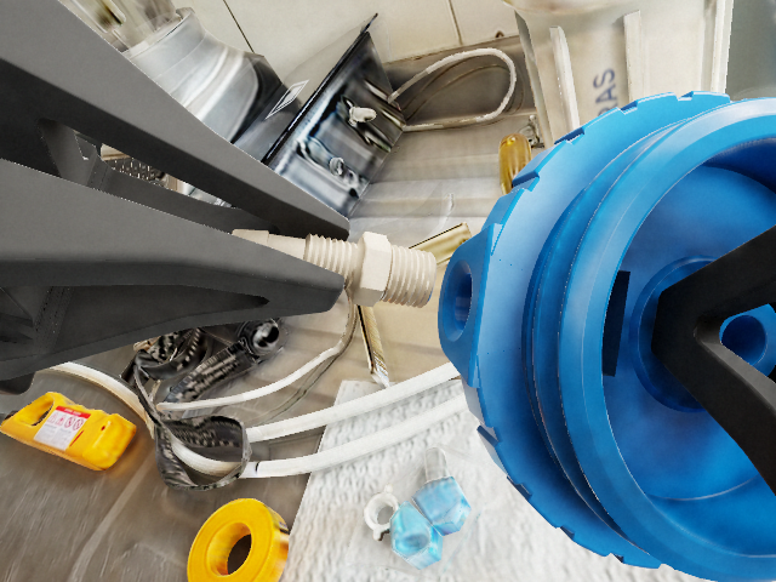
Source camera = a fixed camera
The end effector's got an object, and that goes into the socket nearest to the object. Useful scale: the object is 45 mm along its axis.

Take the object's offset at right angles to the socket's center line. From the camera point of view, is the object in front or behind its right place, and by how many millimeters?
Behind, 1.8 mm
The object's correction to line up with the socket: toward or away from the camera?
Toward
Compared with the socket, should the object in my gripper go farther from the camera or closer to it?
It should go closer to the camera.
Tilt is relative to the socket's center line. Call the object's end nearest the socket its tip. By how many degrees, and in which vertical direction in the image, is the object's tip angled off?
2.4° down
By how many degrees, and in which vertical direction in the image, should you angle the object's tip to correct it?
2.4° up
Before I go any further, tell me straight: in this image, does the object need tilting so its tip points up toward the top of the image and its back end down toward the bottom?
Yes
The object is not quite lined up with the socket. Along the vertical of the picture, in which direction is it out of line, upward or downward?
Upward
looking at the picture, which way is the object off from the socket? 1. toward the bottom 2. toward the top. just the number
2
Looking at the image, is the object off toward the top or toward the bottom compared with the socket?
It's off toward the top of the image.
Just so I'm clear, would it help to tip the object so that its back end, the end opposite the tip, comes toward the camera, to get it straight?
No
